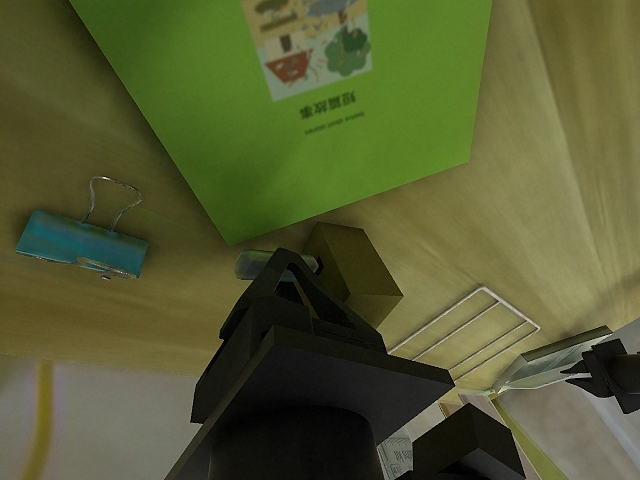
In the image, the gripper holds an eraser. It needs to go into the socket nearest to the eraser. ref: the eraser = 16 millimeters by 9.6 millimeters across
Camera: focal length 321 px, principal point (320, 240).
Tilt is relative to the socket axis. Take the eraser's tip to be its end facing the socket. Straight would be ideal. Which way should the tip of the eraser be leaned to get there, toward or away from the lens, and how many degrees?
Toward the lens, 10.3°
